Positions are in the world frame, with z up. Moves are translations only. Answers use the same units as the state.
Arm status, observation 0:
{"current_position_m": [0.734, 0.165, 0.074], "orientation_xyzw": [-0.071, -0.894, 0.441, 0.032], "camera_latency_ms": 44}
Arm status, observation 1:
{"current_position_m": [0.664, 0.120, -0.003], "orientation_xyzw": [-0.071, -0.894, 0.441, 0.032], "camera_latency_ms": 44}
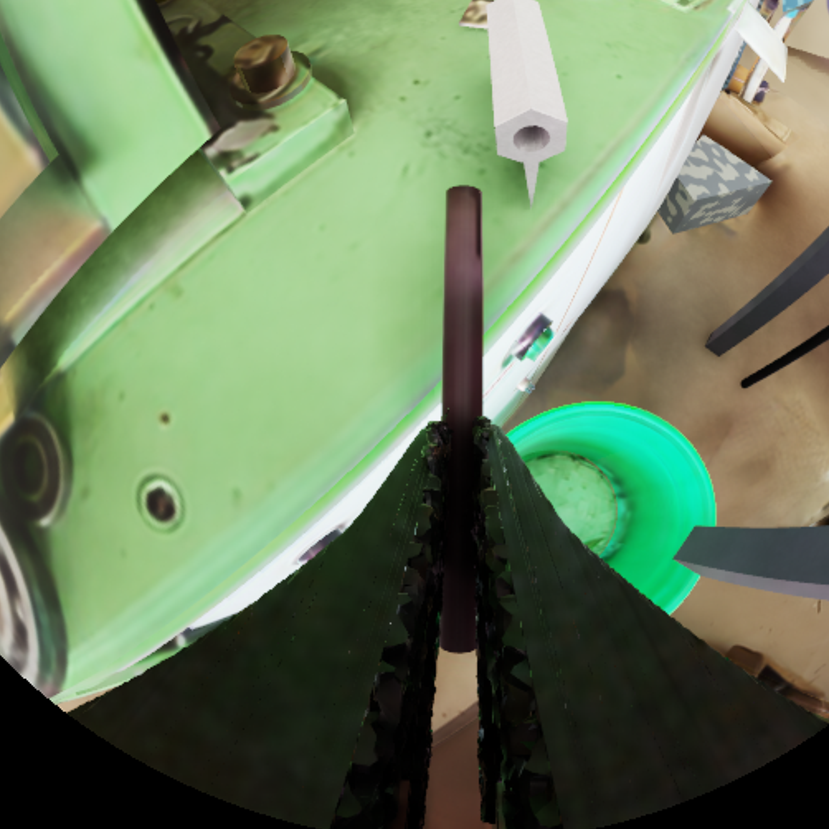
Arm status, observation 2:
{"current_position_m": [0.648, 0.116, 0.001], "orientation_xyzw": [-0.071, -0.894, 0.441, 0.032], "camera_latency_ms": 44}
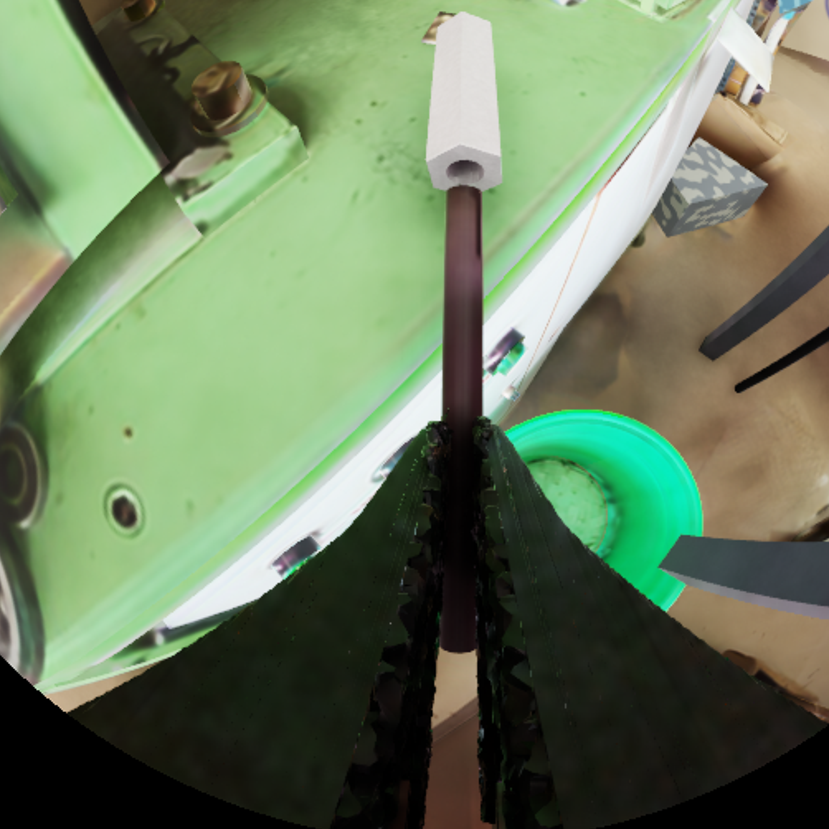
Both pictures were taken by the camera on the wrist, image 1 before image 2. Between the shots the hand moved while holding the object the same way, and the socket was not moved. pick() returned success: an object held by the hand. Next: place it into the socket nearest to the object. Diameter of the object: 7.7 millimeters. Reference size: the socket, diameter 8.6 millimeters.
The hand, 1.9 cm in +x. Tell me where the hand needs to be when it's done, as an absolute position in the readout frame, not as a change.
[0.667, 0.116, 0.001]
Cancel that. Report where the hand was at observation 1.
[0.664, 0.120, -0.003]
